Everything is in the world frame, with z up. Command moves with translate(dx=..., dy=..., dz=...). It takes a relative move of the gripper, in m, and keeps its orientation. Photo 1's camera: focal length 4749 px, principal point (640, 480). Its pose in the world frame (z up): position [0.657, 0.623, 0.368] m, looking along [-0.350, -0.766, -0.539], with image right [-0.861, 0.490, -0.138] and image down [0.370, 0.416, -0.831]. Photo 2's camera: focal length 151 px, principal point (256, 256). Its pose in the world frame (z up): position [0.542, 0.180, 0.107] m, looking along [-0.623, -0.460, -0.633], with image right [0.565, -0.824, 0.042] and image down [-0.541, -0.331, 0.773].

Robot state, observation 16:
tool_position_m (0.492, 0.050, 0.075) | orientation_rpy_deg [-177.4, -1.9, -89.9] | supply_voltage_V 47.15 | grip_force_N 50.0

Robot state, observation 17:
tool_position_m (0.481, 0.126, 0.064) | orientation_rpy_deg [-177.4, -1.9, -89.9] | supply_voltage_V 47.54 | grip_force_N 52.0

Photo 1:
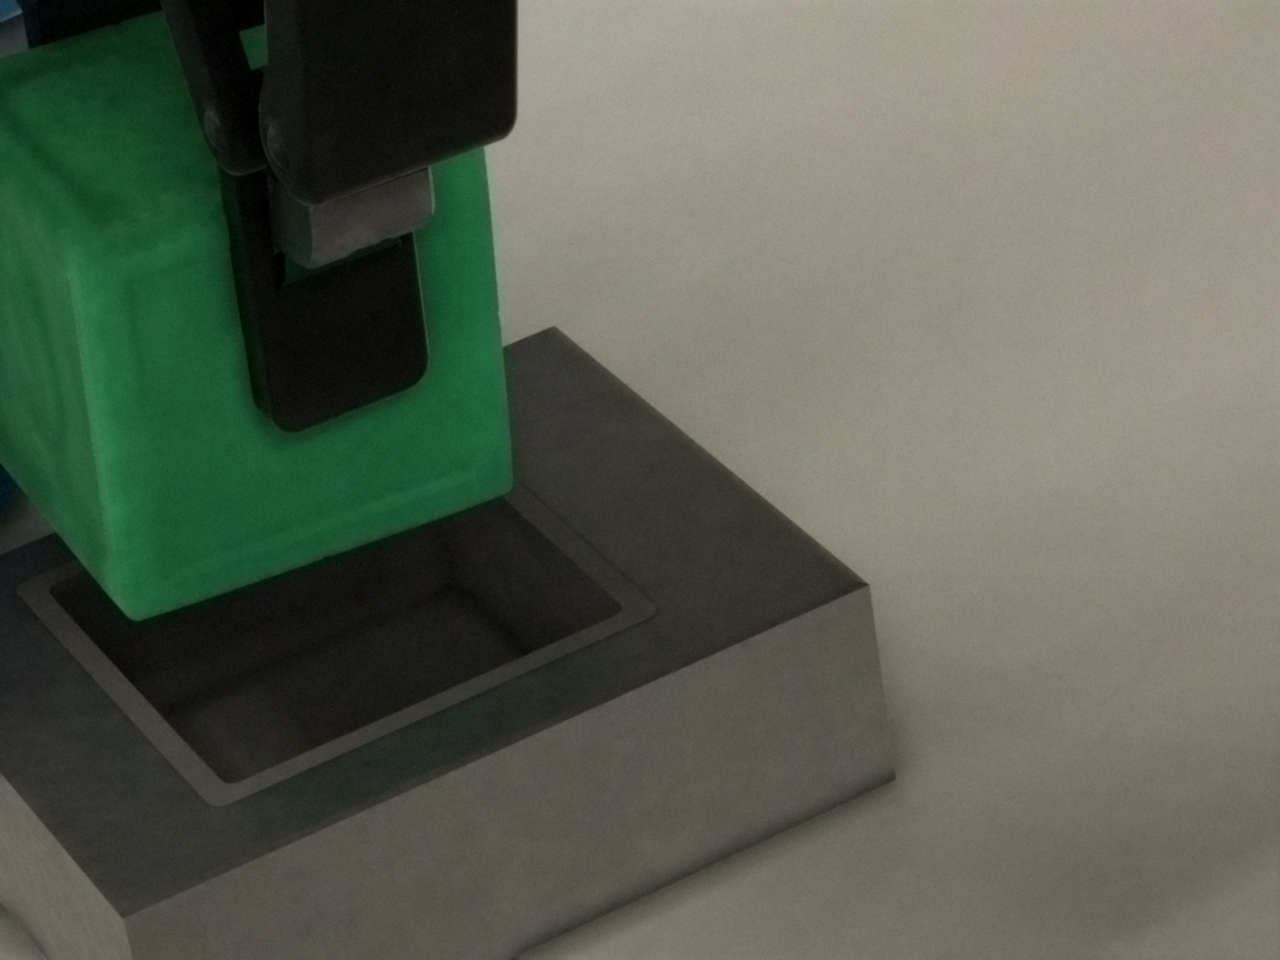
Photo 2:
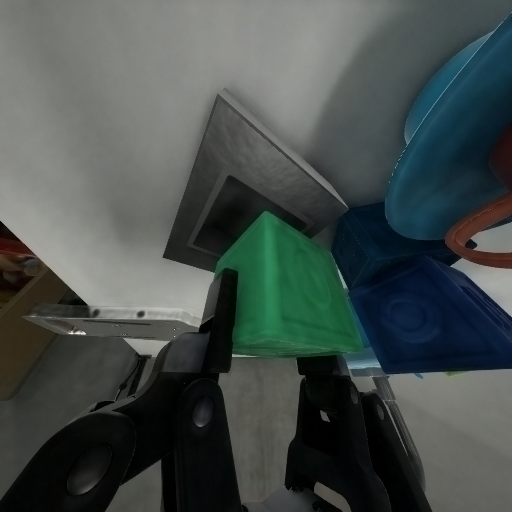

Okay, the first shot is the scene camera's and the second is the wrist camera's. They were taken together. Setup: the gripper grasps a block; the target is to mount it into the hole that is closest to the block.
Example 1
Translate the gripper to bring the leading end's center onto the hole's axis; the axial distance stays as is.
translate(dx=-0.002, dy=0.017, dz=0.000)
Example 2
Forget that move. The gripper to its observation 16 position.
translate(dx=0.011, dy=-0.076, dz=0.011)
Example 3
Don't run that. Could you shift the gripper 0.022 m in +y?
translate(dx=0.000, dy=0.022, dz=0.000)
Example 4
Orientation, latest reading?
[-177.4, -1.9, -89.9]
